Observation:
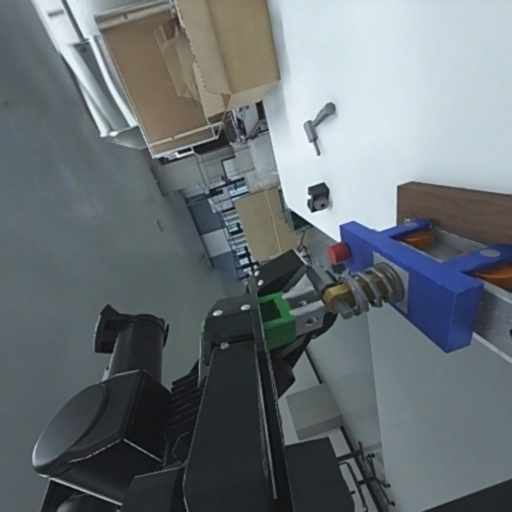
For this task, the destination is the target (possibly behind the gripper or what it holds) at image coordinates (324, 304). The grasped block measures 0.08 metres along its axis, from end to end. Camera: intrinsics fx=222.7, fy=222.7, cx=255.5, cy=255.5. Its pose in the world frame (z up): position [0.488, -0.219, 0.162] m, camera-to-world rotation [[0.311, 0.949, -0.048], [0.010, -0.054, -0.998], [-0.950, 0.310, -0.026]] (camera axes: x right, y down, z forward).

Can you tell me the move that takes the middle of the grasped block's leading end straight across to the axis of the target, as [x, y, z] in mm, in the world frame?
[0.1, 2.0, 0.0]

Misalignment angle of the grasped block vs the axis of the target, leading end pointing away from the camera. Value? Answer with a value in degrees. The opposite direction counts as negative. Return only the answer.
+7

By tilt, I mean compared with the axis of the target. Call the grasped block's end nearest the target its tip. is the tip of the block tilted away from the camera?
yes
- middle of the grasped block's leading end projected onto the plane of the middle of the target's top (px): (323, 303)

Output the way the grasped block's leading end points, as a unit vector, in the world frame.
[0.02, -0.11, -0.99]
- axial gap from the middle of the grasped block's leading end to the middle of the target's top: 4.9 mm
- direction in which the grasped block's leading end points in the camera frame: [0.95, -0.28, 0.14]

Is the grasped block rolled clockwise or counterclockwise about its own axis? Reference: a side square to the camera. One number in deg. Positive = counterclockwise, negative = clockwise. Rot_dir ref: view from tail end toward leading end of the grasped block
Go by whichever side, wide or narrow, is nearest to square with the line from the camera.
+31
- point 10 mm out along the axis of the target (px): (311, 308)

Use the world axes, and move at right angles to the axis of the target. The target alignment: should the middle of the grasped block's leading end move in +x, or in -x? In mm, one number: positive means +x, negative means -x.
+0.1

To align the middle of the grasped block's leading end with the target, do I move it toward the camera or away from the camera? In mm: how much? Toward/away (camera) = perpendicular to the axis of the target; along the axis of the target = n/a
Unclear from this view: somewhere between 10.0 mm toward and 2.0 mm away. I'd look again from closer, or from another side.
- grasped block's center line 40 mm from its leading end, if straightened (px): (263, 323)
